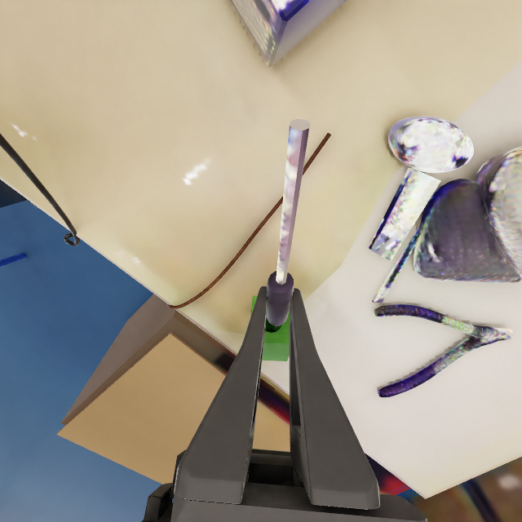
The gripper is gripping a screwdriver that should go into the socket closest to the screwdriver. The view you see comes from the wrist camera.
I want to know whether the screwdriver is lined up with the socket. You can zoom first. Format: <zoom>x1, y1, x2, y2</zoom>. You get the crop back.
<zoom>230, 250, 330, 350</zoom>
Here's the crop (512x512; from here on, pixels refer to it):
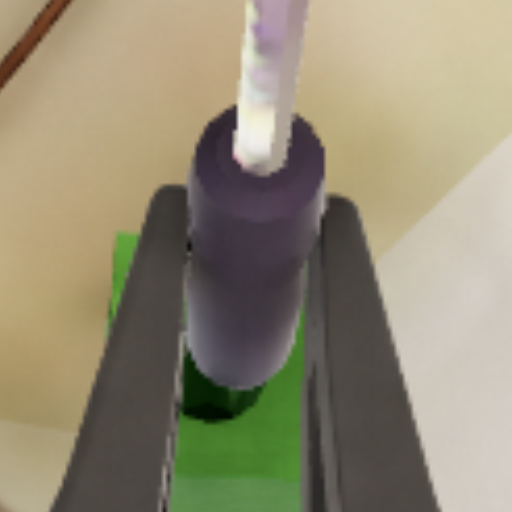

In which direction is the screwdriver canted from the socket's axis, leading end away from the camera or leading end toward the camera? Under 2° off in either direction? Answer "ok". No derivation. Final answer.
away

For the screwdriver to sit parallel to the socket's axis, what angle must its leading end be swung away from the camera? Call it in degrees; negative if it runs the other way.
-5
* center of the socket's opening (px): [212, 367]
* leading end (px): [238, 345]
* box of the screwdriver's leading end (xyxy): [191, 299, 285, 393]
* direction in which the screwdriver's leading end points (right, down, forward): [0.01, 0.51, 0.86]
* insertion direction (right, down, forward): [0.00, 0.58, 0.81]
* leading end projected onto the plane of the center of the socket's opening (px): [235, 367]
